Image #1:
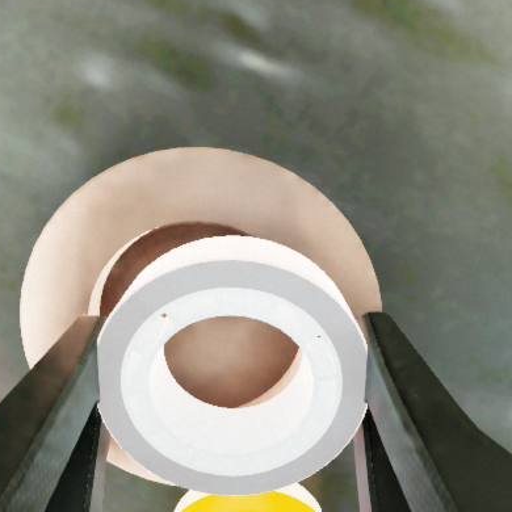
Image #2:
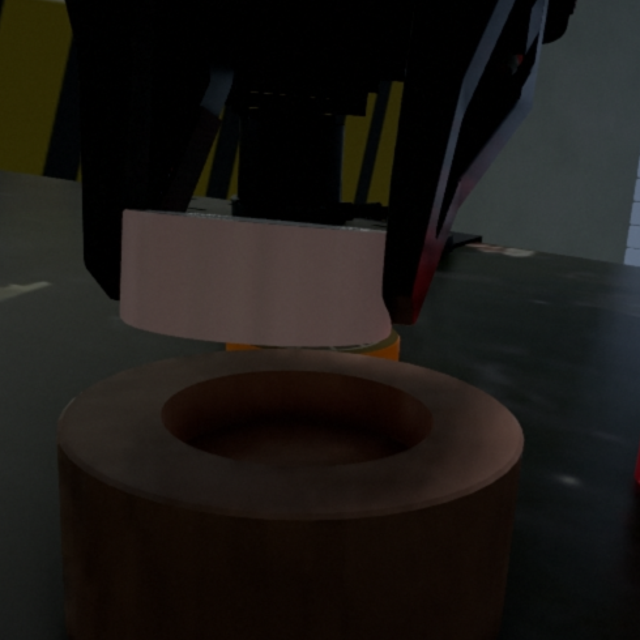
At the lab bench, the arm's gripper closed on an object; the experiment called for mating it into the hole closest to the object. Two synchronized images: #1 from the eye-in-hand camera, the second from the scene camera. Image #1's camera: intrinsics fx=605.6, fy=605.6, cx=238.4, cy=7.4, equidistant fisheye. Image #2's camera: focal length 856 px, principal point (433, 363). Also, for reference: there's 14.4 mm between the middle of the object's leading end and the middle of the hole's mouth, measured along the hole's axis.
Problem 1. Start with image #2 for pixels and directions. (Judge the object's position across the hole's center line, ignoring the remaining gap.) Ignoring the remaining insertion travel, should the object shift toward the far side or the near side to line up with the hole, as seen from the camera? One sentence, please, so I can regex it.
It should shift toward the near side.

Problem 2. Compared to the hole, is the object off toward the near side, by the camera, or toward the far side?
Toward the far side, 2 mm.

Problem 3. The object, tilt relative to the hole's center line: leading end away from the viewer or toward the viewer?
Toward
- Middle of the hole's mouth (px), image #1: (197, 328)
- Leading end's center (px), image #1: (233, 349)
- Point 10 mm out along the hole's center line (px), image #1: (192, 339)
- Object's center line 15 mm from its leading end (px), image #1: (231, 382)
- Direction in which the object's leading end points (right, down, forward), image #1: [0.01, 0.18, 0.98]
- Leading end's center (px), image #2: (259, 324)
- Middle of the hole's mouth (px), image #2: (300, 411)
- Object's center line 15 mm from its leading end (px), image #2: (264, 234)
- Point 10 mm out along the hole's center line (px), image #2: (303, 355)
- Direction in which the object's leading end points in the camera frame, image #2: [-0.09, 0.98, 0.16]
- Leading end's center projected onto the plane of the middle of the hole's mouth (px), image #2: (257, 405)
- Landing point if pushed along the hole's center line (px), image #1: (234, 332)
